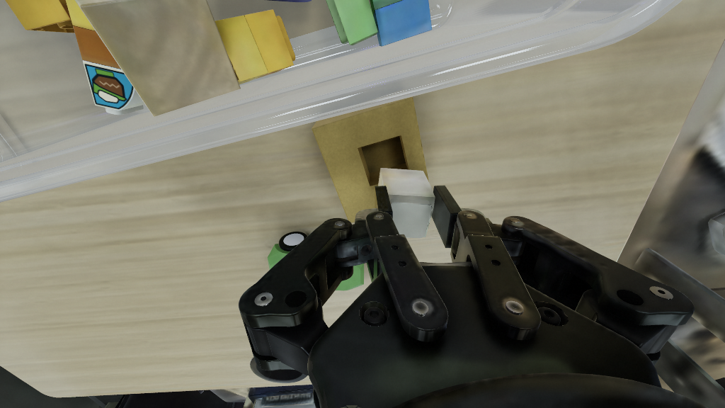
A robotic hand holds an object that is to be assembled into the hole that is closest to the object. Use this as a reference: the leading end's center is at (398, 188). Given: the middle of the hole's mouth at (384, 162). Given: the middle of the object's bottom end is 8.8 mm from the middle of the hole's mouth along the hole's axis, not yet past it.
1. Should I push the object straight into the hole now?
Not yet. Swing the object's back end 2 degrees nearer to the camera, pivoting on its leading end. Twist it 22 degrees anticlockwise, as seen from its back end. Move the object 5.9 mm to the left and 19.7 mm nearer to the camera. Then slide it straight in.

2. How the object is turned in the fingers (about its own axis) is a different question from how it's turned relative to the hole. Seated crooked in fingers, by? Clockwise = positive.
+6°

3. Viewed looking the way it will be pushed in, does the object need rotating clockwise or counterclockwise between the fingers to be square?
counterclockwise

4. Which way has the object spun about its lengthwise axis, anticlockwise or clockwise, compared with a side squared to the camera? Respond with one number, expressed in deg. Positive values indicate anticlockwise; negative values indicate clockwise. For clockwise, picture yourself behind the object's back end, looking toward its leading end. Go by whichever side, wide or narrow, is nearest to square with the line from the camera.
-23
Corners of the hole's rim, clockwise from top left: (357, 148), (401, 135), (410, 175), (369, 186)
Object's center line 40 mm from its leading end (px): (407, 218)
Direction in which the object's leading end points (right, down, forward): [-0.02, -0.53, 0.84]
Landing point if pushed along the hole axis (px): (397, 183)
